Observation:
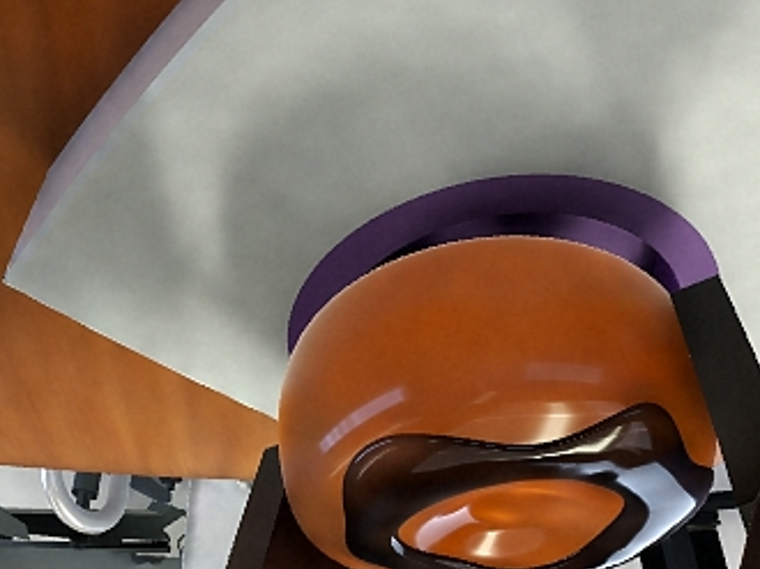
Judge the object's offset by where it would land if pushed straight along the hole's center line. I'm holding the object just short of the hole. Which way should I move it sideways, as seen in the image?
Right.
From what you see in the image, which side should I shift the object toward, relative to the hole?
The right
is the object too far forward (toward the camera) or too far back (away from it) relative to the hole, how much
too far forward, 12.5 mm
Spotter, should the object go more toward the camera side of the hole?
No
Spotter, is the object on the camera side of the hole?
Yes
